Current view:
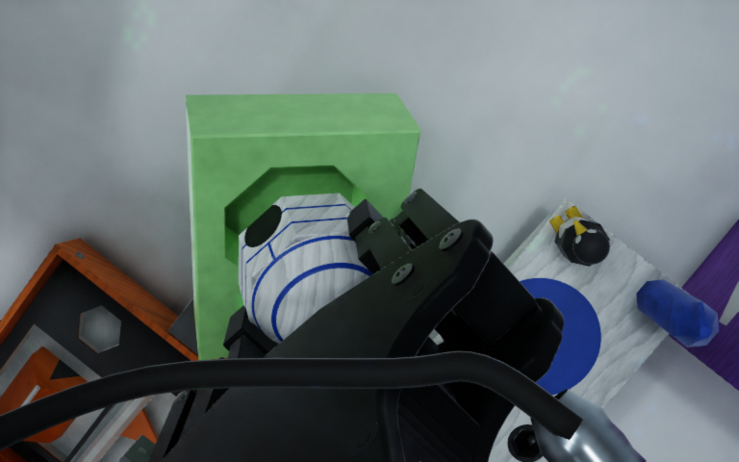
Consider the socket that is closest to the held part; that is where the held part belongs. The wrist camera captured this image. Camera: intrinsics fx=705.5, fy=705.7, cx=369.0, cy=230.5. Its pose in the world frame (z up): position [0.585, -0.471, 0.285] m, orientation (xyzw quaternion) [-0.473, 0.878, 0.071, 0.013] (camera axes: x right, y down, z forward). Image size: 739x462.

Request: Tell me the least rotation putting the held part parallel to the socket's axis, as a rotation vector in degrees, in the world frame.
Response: [-3, -1, -2]
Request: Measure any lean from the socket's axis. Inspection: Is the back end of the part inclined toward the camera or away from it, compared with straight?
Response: The back end is inclined 2° toward the camera.
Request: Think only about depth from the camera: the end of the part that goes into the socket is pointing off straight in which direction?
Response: Away from the camera
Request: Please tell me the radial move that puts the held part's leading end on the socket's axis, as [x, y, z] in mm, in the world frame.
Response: [1.6, -0.5, 1.1]
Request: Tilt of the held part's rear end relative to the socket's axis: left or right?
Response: right
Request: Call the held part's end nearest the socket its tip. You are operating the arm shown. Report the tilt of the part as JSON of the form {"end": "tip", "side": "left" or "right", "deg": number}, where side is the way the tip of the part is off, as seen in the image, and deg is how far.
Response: {"end": "tip", "side": "left", "deg": 3}
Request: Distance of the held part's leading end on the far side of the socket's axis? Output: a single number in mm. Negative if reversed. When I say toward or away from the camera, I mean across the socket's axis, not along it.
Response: 2
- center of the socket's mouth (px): (298, 228)
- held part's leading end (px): (306, 252)
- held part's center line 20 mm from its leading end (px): (324, 296)
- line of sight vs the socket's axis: 38 degrees
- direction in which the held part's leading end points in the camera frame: [-0.30, -0.54, 0.78]
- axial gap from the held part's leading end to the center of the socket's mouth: 9 mm
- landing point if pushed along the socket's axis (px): (300, 233)
